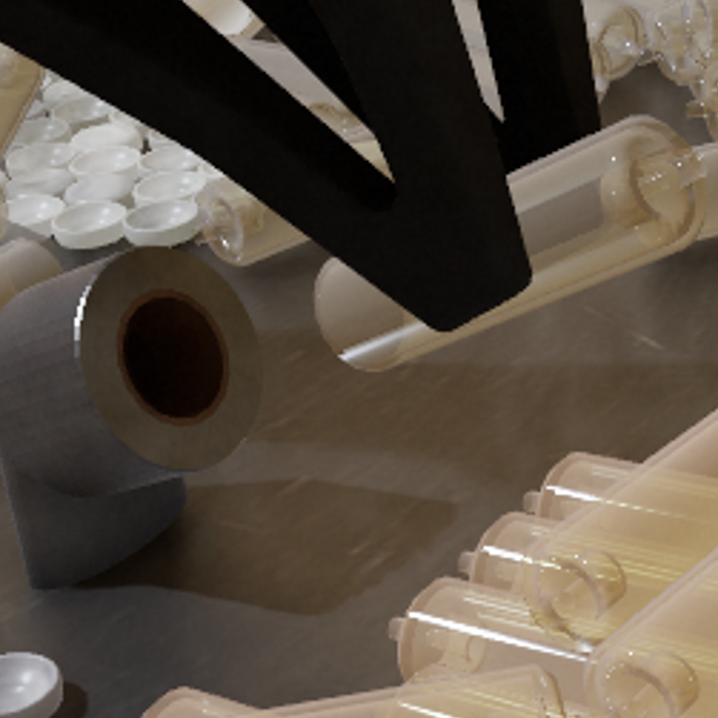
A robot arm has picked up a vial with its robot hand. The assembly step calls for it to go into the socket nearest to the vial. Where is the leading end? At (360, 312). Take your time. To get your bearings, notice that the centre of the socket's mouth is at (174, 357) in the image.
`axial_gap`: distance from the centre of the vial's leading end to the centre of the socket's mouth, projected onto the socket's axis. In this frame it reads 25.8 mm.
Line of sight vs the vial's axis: 43.3°

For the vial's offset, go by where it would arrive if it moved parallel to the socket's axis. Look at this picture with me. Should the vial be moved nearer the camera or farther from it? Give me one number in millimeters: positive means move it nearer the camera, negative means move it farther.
+7.3 mm

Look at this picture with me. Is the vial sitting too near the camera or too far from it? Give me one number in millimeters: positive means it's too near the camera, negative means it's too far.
-7.3 mm
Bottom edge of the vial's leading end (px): (383, 371)
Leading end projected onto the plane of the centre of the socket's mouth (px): (222, 357)

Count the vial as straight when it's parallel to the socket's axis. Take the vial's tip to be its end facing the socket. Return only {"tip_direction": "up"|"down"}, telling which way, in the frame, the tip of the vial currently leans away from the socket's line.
{"tip_direction": "down"}
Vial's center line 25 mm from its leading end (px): (505, 249)
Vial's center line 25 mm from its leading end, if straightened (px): (513, 264)
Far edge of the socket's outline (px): (219, 343)
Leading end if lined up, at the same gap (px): (312, 312)

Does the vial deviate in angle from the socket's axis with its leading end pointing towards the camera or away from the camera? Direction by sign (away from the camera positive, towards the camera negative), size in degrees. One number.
1.0
